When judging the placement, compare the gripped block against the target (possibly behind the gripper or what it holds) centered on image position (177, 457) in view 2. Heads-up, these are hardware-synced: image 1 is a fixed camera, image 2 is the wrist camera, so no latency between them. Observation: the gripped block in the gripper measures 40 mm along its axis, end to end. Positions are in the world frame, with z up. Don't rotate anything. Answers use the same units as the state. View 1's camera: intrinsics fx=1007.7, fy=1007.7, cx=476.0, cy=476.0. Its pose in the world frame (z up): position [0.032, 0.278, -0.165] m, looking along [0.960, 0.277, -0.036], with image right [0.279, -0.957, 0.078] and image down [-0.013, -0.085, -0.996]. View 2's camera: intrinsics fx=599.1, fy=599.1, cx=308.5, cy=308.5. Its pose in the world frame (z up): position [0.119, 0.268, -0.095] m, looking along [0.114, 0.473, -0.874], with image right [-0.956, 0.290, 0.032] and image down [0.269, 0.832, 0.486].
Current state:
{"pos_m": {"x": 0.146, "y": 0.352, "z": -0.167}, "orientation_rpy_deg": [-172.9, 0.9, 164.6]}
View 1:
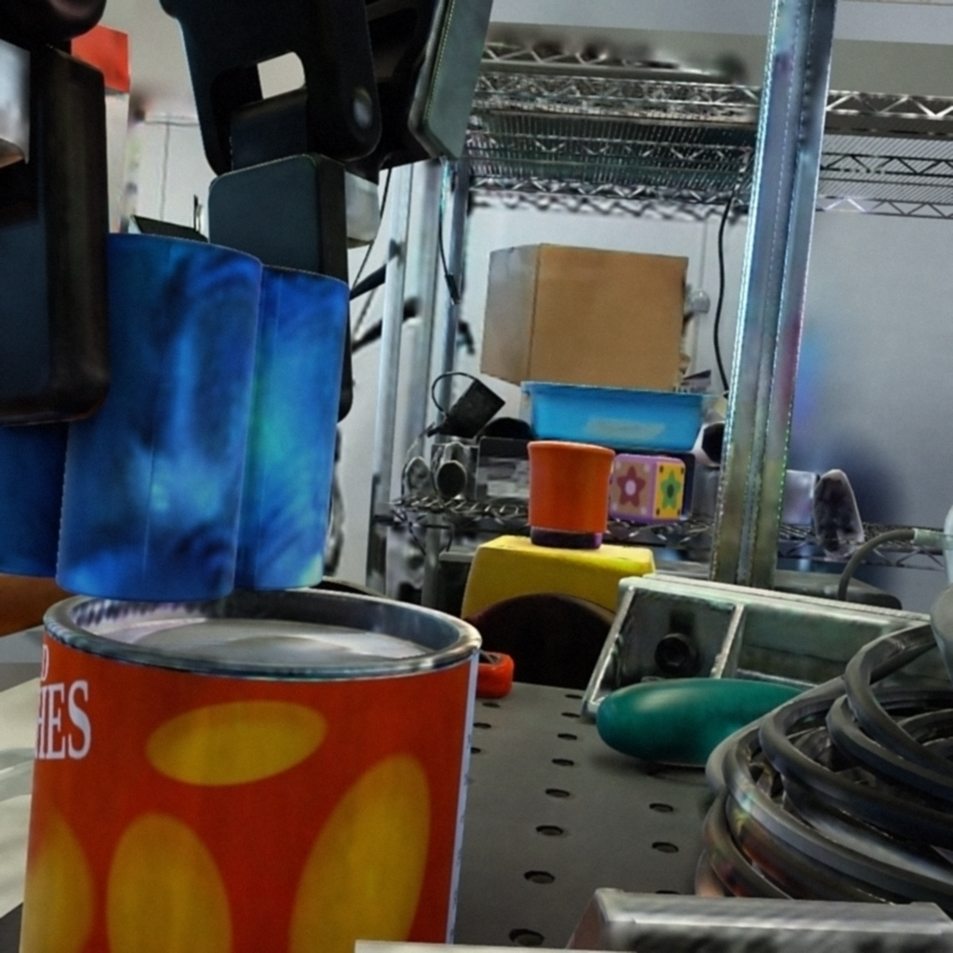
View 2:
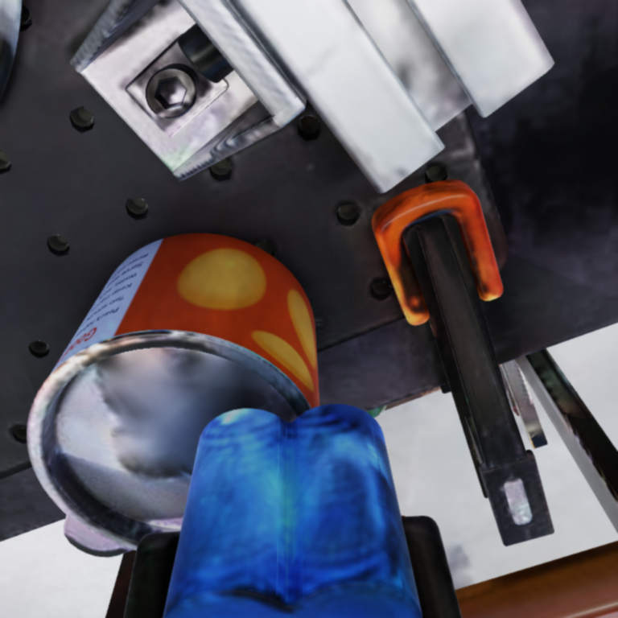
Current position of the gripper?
{"x": 0.146, "y": 0.352, "z": -0.167}

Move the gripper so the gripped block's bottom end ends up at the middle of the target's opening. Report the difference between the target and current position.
{"x": 0.026, "y": -0.005, "z": -0.010}
